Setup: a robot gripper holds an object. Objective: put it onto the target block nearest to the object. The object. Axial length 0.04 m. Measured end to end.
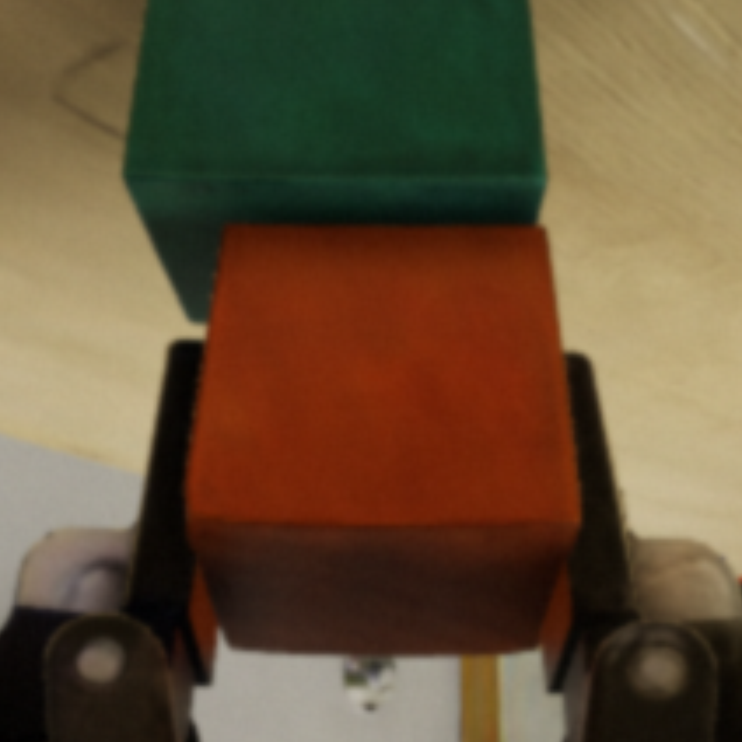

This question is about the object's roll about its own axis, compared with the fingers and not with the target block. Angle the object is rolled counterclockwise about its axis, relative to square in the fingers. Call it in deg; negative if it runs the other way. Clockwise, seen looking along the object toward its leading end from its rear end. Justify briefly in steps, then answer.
Across its leading end, its midline runs from [237, 319] to [533, 320]
Square in the fingers, that would run from [237, 317] to [533, 322]
So it's rolled about 1° counterclockwise
Answer: 1
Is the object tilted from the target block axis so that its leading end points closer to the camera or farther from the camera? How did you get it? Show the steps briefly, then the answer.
If it were straight, the object would be seen about 70° from end-on
It's seen about 53° from end-on
Its rear end leans 70 - 53 = 17° closer to the camera, so its leading end points farther from the camera
Answer: Farther
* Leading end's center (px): [385, 322]
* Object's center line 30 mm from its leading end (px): [383, 526]
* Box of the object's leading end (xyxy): [222, 220, 548, 401]
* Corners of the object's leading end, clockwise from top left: [222, 220], [548, 221], [521, 401], [251, 400]
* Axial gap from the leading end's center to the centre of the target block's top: 7.6 mm
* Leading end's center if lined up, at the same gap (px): [340, 322]
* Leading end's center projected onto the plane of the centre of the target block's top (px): [385, 269]
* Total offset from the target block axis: 5.9 mm
